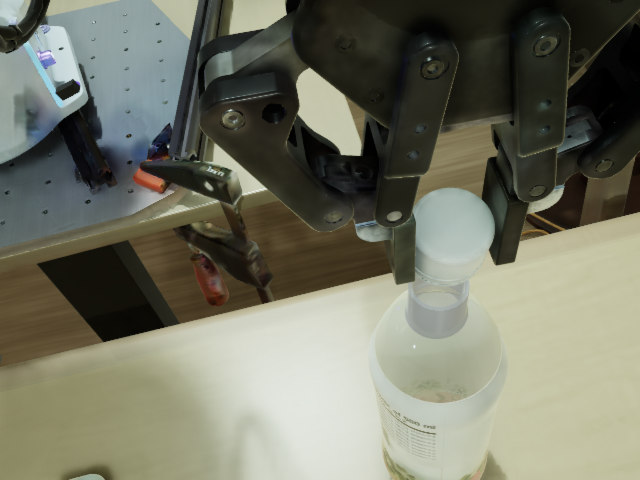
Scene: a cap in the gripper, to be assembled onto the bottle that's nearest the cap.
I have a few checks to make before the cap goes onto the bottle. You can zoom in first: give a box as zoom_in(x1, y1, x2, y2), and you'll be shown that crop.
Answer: zoom_in(330, 120, 540, 330)
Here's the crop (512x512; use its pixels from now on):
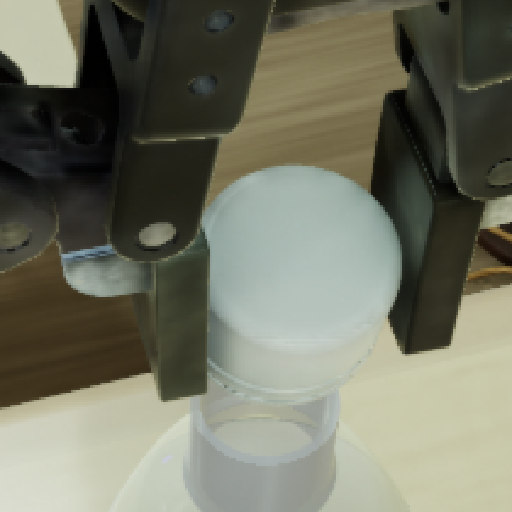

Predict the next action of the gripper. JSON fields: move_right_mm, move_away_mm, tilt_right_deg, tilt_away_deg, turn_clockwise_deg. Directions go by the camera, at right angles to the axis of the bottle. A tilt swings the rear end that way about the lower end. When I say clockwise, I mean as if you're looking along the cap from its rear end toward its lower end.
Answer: {"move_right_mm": -1.3, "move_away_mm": -1.8, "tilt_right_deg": -5, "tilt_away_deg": 15, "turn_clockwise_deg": 0}

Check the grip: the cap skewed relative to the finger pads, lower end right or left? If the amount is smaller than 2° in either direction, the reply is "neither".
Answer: neither

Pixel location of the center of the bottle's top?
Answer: (265, 400)

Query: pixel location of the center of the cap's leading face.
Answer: (276, 312)

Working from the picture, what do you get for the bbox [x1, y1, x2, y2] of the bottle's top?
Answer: [189, 340, 340, 464]

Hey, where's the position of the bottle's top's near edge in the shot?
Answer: (262, 464)

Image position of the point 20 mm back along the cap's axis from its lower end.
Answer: (290, 259)

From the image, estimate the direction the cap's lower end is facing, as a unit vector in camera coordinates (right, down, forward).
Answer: [0.09, 0.39, 0.92]

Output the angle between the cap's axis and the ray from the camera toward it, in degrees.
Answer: 23°

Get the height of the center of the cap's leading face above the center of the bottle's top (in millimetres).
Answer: 22 mm

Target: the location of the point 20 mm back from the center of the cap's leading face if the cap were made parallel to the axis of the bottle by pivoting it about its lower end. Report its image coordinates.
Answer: (279, 228)

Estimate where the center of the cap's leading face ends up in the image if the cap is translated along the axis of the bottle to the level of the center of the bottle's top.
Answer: (273, 392)

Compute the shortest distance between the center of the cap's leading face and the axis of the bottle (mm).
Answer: 2 mm
